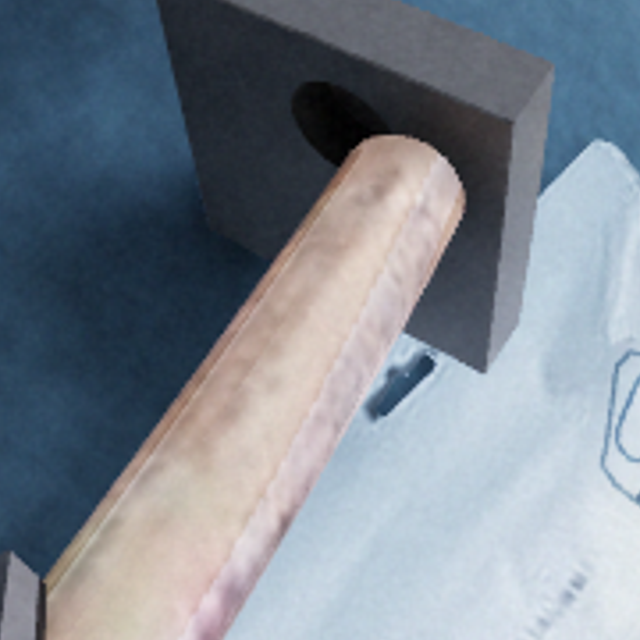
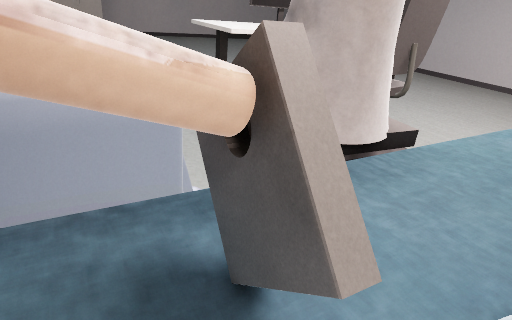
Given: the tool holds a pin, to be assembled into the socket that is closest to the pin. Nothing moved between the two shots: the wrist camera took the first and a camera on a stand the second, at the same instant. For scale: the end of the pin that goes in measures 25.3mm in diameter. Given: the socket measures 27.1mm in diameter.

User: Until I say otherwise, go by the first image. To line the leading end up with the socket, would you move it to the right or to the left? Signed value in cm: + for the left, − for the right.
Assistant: 1.65

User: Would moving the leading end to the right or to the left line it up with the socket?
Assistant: Left

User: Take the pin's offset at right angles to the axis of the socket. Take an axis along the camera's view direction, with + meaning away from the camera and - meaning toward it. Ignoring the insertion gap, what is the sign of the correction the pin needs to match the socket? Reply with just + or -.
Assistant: +

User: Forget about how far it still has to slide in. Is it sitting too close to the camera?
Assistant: Yes

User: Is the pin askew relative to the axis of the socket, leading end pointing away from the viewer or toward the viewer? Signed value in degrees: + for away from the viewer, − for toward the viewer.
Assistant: 16

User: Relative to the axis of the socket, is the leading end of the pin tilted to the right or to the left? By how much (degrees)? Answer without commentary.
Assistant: 4° left
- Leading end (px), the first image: (407, 183)
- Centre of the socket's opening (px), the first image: (344, 131)
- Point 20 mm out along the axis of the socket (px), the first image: (289, 196)
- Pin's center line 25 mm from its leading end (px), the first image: (359, 261)
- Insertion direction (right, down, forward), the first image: [0.60, -0.64, 0.48]
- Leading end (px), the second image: (238, 103)
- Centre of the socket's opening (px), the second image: (235, 126)
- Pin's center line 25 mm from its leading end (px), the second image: (174, 86)
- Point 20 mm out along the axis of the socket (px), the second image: (190, 130)
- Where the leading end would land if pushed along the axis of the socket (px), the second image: (253, 102)
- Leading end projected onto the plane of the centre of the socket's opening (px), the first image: (423, 161)

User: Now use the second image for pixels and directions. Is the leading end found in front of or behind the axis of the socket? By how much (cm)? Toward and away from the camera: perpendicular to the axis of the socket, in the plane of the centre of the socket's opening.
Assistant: 1.74 cm in front

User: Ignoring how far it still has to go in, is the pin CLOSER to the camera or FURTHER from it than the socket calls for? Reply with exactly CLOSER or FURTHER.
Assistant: CLOSER
